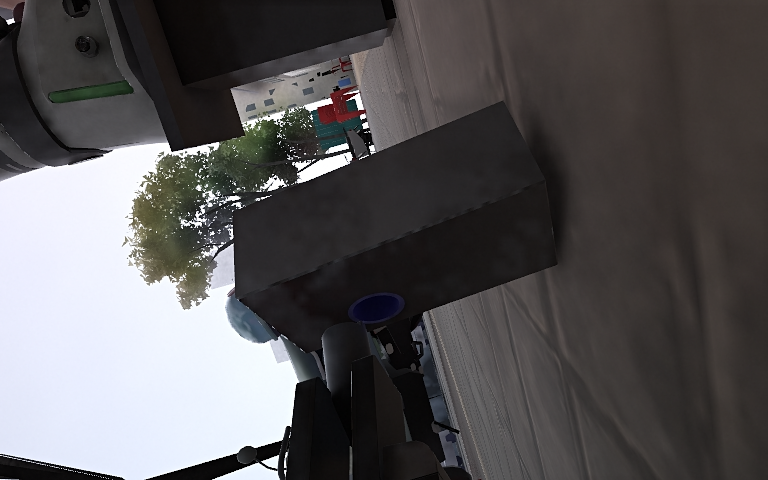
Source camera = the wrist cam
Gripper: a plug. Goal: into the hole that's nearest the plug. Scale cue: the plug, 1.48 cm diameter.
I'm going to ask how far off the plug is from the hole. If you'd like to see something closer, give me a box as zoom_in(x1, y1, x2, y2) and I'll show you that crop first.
zoom_in(280, 220, 470, 410)
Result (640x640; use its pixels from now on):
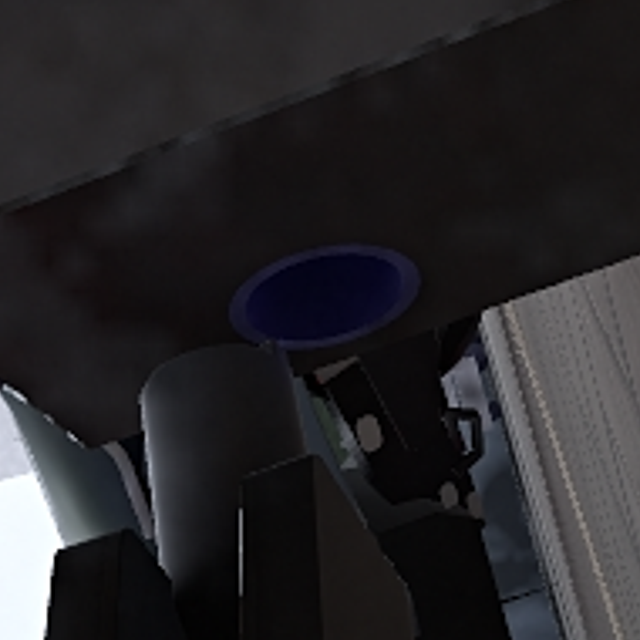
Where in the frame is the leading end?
(215, 368)
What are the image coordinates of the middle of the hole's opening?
(325, 298)
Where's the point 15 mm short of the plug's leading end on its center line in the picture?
(238, 514)
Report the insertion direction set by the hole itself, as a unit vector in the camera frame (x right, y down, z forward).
[-0.20, -0.78, 0.60]
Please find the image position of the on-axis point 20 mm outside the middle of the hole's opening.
(365, 481)
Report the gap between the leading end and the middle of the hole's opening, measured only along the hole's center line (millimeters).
7 mm
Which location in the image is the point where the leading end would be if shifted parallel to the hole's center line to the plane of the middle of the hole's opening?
(204, 302)
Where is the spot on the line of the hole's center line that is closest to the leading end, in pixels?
(339, 363)
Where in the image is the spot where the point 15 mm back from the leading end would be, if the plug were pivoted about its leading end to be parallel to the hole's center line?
(240, 513)
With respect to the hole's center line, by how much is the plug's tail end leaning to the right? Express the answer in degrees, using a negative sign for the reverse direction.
-1
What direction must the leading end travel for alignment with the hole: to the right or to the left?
Right
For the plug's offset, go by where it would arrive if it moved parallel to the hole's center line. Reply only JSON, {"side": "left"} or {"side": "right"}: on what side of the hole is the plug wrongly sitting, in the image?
{"side": "left"}
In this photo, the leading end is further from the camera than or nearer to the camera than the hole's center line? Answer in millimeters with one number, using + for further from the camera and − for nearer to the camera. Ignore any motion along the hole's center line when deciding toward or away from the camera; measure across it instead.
-4
